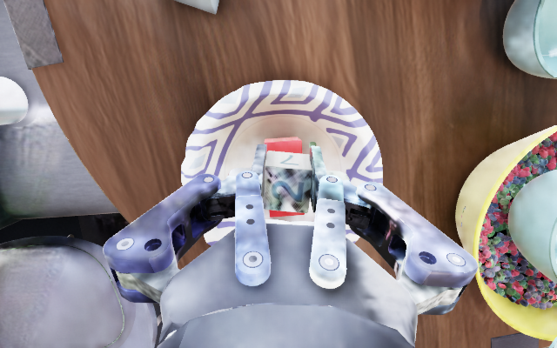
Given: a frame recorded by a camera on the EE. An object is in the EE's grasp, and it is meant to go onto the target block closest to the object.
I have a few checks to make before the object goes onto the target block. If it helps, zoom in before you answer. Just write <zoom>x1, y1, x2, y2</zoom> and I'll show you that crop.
<zoom>190, 100, 370, 280</zoom>
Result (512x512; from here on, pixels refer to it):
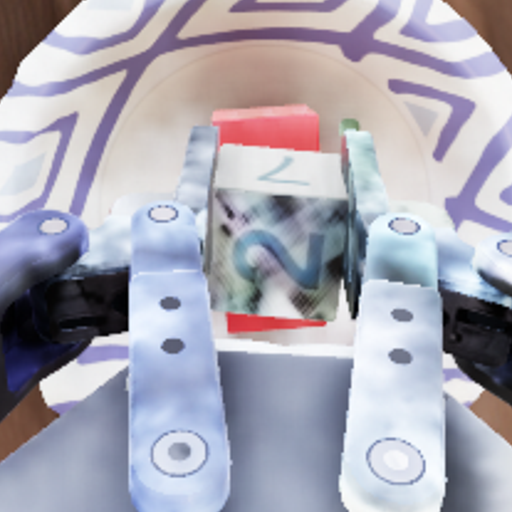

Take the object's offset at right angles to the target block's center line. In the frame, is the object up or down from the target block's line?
It's up from the line in the frame.

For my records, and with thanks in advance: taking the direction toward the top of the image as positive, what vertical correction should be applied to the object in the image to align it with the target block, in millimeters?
-8.7 mm

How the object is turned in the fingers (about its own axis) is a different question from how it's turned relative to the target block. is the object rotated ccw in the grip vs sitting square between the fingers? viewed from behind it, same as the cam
no
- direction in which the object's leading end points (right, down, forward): [0.03, -0.39, 0.92]

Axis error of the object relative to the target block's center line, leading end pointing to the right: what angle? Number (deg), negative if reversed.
+4

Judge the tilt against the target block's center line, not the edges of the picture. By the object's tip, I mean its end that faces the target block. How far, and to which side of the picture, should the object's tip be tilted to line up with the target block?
4° to the left
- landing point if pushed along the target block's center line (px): (273, 195)
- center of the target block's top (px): (271, 227)

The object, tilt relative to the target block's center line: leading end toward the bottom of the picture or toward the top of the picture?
up
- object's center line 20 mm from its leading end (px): (275, 238)
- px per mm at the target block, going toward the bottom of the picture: 3.7
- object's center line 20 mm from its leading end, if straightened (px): (283, 223)
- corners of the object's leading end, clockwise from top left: (220, 141), (344, 153), (329, 263), (212, 252)
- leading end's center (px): (276, 204)

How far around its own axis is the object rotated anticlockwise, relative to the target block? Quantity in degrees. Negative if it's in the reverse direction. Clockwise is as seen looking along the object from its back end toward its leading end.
-8
